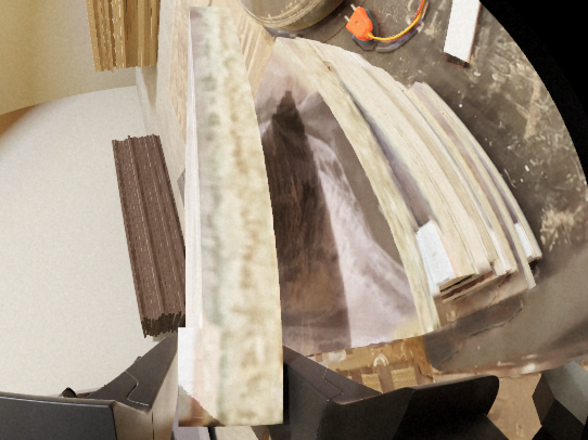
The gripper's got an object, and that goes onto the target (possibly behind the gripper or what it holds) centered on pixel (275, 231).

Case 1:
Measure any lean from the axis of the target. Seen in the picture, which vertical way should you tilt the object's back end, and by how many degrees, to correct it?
Down, 9°

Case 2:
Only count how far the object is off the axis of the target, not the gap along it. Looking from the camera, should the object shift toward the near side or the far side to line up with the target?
Far side

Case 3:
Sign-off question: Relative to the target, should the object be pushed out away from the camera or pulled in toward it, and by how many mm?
Out away from the camera, 22.3 mm

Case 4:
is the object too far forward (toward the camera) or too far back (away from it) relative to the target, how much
too far forward, 22.3 mm

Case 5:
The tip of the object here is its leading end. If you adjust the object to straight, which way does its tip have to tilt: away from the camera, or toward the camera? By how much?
Away from the camera, 9 degrees

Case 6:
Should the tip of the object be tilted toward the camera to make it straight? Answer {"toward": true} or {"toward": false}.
{"toward": false}
